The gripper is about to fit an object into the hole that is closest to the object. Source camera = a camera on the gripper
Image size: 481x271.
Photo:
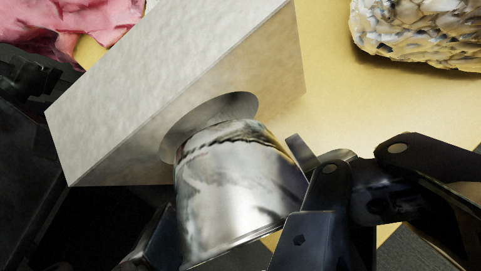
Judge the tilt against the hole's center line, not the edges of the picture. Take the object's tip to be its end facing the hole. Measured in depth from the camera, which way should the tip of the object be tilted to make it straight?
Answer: Toward the camera
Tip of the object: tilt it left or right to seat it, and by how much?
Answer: Left by 11°
